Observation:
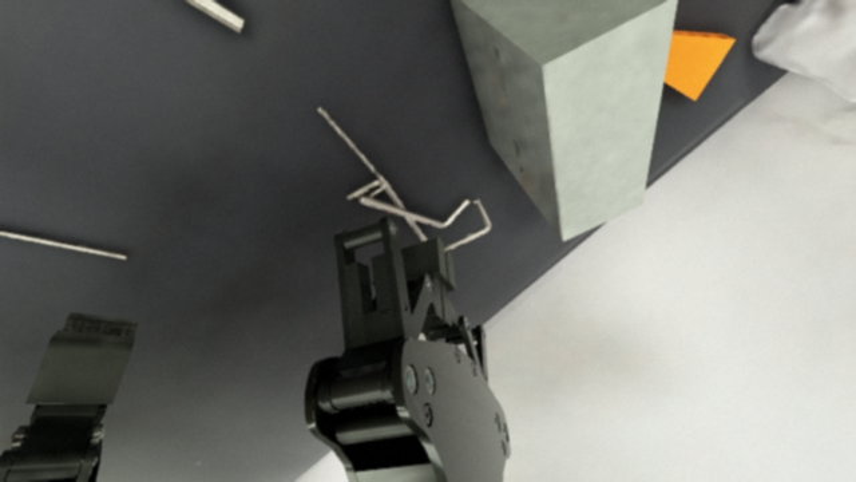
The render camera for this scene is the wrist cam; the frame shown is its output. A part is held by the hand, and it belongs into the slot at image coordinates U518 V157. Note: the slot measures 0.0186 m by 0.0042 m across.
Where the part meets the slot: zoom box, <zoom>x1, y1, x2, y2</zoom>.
<zoom>360, 100, 610, 350</zoom>
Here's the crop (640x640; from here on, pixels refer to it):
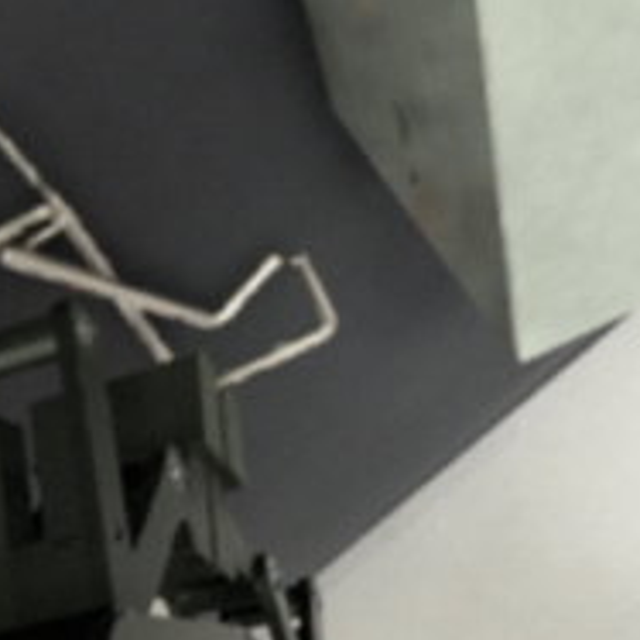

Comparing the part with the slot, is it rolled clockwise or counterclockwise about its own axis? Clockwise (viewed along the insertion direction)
Counterclockwise

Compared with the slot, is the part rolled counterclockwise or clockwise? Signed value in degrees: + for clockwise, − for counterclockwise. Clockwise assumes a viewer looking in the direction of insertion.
-9

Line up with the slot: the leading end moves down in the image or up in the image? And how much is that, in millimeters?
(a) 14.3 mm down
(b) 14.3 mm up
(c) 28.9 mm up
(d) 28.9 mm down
b

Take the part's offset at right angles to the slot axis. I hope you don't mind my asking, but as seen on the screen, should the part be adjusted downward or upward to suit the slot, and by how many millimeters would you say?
Upward, 14.3 mm

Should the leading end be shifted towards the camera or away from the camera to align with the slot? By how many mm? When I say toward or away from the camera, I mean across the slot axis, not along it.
Hard to tell from this view: somewhere between 16.0 mm away and 27.0 mm away. I'd look again from closer, or from another side.
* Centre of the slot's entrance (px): (407,147)
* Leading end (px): (322,290)
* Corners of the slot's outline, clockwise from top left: (392,97), (403,111), (420,193), (409,179)
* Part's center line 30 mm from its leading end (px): (147,376)
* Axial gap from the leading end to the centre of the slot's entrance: 24.4 mm
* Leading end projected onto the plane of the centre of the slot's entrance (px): (472,217)
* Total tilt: 5°
